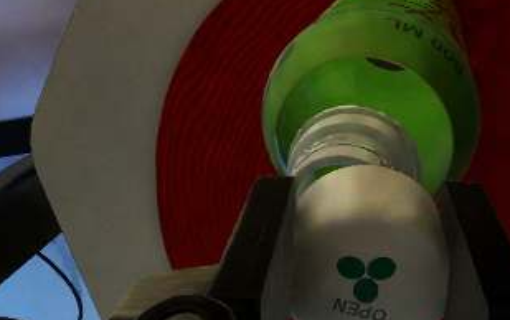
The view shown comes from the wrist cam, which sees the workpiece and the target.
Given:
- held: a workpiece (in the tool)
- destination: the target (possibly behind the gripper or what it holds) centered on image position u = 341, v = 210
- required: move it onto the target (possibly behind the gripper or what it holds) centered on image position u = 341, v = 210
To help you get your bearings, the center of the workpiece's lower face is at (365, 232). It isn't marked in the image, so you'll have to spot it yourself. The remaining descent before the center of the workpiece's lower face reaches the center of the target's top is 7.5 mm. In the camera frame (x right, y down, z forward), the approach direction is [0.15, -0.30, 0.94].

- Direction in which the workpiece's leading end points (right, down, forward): [0.04, -0.30, 0.95]
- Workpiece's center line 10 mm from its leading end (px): (366, 261)
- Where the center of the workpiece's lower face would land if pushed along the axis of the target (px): (369, 213)
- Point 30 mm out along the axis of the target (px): (315, 299)
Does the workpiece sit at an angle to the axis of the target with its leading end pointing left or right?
Left
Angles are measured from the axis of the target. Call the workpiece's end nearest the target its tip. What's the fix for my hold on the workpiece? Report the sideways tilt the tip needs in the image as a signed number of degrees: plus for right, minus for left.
6°
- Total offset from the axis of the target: 6 mm
